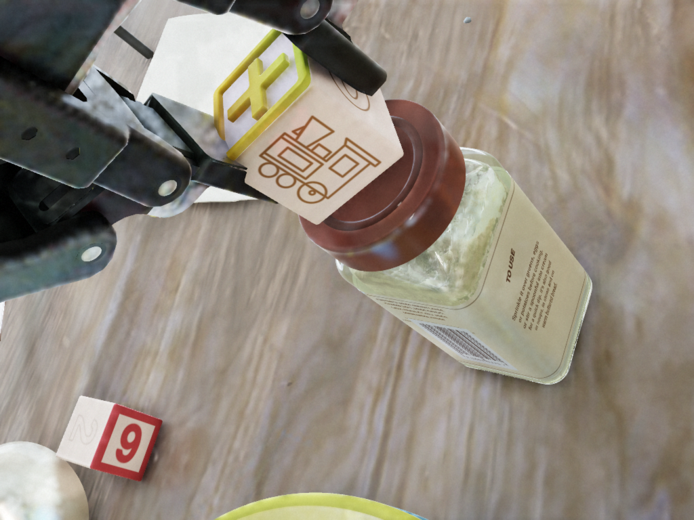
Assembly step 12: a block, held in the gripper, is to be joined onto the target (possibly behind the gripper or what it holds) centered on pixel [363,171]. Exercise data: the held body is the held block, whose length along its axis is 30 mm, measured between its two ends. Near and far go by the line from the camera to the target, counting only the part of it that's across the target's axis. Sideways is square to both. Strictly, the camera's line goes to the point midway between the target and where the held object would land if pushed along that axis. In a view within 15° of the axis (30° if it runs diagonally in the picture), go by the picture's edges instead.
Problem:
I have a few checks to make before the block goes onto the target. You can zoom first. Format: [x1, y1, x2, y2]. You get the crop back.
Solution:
[200, 40, 520, 360]
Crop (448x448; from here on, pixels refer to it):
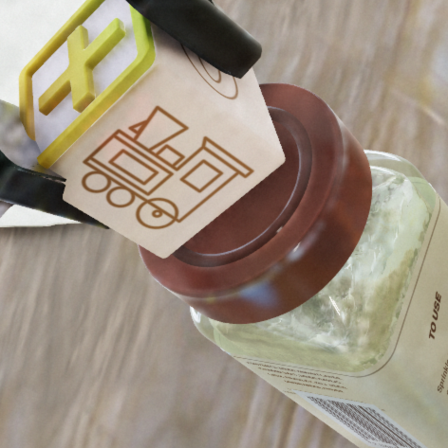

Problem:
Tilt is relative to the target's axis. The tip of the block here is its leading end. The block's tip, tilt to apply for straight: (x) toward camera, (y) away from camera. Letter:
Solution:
y

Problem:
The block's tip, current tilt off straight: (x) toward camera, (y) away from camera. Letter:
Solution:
x

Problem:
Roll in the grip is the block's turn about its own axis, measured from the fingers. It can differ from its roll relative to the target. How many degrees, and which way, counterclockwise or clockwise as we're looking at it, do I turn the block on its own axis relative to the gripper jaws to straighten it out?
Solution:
13 degrees counterclockwise

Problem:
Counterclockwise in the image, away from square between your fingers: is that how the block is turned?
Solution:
No
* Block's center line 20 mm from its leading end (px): (124, 97)
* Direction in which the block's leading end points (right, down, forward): [0.68, 0.41, 0.61]
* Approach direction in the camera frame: [0.56, 0.42, 0.71]
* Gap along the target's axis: 0.95 cm
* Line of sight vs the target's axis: 48°

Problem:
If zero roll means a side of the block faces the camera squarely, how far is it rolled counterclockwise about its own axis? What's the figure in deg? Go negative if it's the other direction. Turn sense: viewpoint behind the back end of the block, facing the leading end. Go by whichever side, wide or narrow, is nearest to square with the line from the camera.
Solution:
-23

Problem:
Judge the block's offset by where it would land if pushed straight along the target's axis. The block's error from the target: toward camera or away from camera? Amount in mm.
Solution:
Toward camera, 2.6 mm.

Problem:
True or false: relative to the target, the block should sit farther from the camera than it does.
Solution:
True
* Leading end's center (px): (209, 159)
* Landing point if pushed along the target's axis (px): (238, 187)
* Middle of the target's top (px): (228, 183)
